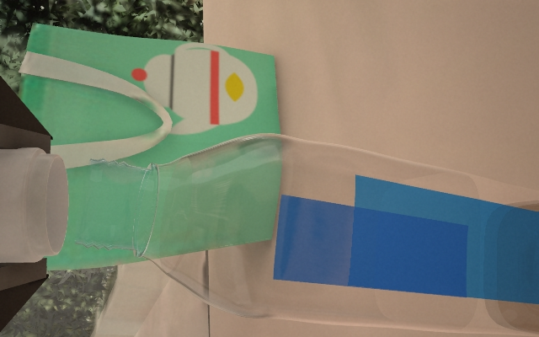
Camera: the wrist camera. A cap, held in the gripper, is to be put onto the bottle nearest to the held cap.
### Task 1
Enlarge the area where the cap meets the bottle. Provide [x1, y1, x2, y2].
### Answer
[0, 100, 200, 300]
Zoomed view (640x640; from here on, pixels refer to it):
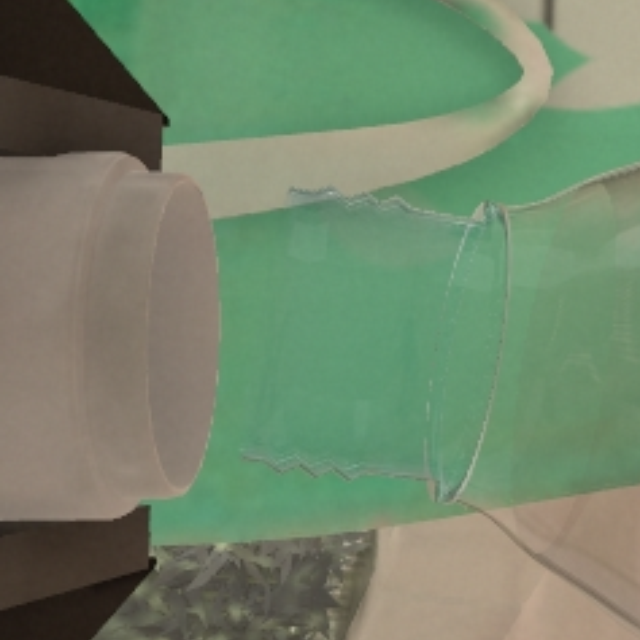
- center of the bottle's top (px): (289, 325)
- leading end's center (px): (186, 333)
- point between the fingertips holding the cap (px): (22, 338)
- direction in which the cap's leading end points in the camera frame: [0.98, 0.00, 0.18]
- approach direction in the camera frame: [0.91, 0.17, 0.38]
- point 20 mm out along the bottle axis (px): (50, 291)
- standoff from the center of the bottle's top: 8.6 mm
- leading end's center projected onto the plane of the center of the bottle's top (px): (285, 347)
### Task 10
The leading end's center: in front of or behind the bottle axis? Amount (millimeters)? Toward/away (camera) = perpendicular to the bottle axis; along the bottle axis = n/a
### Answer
Hard to tell from this view: somewhere between 5.0 mm in front and 10.0 mm behind. I'd look again from closer, or from another side.
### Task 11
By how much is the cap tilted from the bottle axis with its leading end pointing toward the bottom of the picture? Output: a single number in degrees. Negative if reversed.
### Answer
-9
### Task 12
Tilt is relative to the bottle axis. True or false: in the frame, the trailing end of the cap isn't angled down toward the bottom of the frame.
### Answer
False
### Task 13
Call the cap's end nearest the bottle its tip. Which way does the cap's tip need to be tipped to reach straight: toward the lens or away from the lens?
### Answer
Away from the lens, by 13°.
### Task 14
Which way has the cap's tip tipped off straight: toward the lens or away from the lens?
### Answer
Toward the lens, by 13°.
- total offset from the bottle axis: 2.0 mm
